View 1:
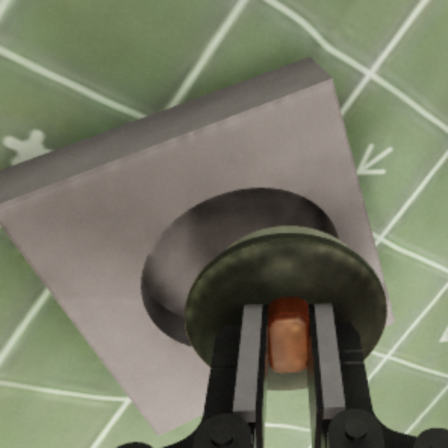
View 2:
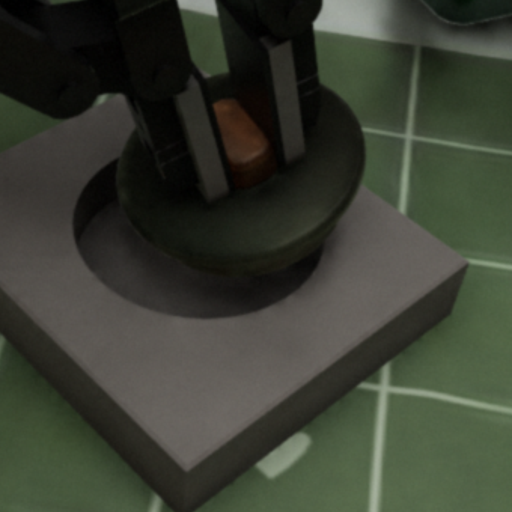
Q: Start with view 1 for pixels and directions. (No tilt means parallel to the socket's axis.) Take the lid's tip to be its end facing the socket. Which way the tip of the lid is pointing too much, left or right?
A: It points too much to the right.

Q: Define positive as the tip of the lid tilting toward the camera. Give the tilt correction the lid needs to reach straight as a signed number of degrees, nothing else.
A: 5

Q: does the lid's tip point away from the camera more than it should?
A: yes

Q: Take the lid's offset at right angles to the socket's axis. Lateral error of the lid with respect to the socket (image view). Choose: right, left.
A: Right

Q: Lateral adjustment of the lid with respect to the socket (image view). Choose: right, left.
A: Left

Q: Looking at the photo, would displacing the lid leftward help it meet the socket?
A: Yes

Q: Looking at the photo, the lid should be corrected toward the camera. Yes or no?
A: Yes

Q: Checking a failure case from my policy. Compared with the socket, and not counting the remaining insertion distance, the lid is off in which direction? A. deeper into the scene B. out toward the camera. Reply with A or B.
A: A

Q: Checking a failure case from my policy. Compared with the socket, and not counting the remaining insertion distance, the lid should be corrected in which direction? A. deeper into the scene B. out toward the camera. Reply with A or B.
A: B
